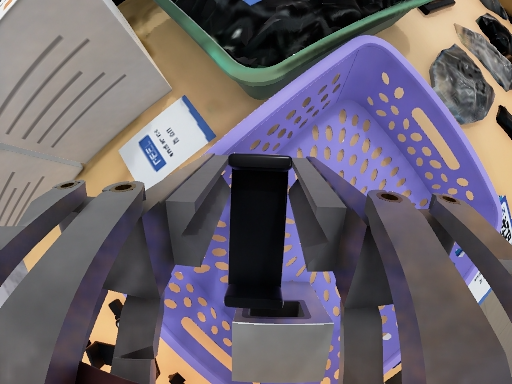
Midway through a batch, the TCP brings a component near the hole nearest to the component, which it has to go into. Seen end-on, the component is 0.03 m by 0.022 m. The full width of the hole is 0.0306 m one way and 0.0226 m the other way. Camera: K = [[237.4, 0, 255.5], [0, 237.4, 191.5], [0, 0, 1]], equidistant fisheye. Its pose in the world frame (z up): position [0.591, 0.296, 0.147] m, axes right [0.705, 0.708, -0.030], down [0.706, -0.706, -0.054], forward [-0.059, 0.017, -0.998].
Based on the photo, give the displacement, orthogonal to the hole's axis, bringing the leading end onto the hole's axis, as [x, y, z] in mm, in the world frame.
[9.4, 8.6, -7.0]
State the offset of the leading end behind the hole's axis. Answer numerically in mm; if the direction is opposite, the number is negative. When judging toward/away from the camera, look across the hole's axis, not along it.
-7
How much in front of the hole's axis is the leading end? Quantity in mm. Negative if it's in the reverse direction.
+7
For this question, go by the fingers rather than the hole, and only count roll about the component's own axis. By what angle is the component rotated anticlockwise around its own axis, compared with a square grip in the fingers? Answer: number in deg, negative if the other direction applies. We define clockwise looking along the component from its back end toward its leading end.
+0.5
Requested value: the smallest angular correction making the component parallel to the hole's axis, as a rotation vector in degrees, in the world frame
[-3, -3, 0]
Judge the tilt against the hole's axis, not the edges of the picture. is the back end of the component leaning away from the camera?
no
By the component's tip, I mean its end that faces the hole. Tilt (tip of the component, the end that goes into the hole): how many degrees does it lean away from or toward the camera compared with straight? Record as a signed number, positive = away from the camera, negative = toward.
4.6°
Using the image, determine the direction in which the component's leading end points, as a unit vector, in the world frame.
[0.67, -0.74, -0.08]
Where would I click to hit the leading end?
x=253, y=300
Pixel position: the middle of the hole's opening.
x=275, y=308
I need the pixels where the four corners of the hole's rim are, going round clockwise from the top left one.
x=250, y=299, x=299, y=301, x=305, y=317, x=247, y=315
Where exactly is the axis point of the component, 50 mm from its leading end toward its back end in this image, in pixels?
x=258, y=208
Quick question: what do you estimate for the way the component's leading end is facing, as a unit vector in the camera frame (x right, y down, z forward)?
[-0.05, 1.00, 0.03]
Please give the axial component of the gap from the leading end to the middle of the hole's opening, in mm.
8 mm
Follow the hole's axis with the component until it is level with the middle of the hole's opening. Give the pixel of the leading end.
x=253, y=312
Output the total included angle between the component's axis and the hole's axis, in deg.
4.7 degrees
